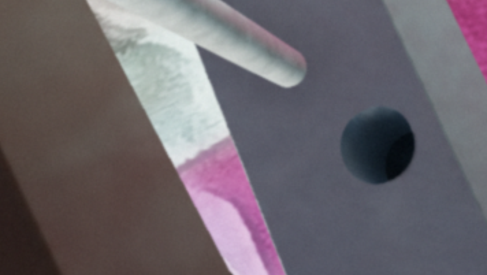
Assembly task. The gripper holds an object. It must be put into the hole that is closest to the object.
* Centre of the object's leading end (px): (290, 69)
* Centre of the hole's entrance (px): (377, 144)
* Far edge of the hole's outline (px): (344, 128)
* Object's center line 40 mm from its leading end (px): (178, 4)
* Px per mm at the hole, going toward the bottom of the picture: 7.4
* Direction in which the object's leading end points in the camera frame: [0.45, 0.25, 0.85]
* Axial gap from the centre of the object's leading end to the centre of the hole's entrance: 31.8 mm
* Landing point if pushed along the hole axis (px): (393, 122)
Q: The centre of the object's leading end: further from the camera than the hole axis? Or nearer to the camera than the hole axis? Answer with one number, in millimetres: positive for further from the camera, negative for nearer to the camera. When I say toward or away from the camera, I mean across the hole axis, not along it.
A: -0.7
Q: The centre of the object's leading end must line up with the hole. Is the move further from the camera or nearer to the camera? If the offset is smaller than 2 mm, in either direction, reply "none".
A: none
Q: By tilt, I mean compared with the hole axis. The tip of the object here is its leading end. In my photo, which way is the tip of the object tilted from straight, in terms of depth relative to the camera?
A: Away from the camera
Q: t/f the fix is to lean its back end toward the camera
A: false
